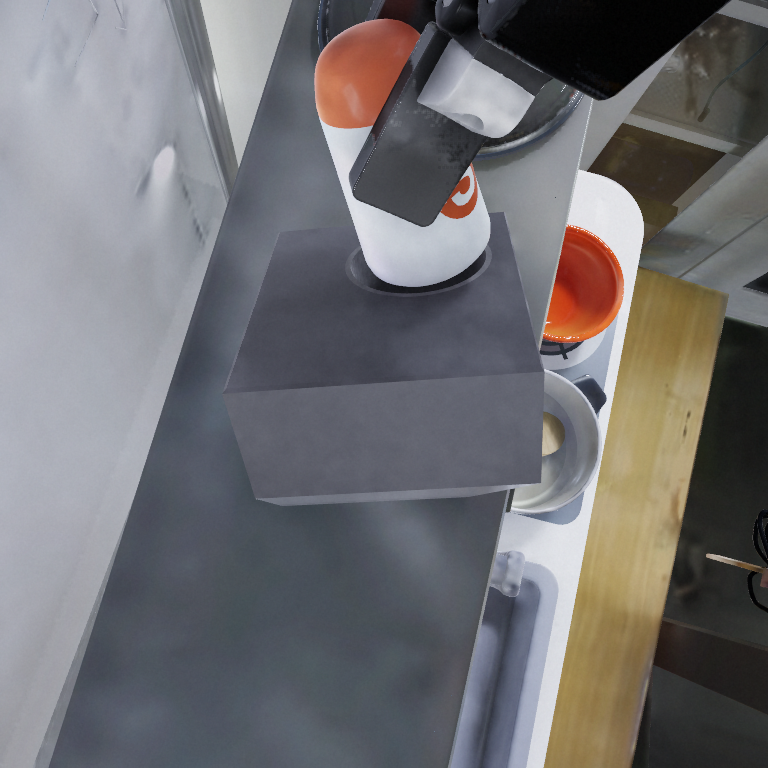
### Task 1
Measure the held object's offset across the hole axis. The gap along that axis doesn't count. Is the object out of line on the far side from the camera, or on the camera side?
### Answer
On the camera side, 7.7 mm.

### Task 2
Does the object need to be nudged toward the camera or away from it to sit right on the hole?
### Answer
Away from it

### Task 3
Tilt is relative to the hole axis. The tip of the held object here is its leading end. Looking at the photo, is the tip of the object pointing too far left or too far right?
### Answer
It's pointing too far right.

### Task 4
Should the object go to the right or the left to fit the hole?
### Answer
It should go to the left.

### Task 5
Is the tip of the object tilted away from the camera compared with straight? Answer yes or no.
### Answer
yes

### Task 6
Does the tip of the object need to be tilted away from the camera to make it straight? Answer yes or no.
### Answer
no
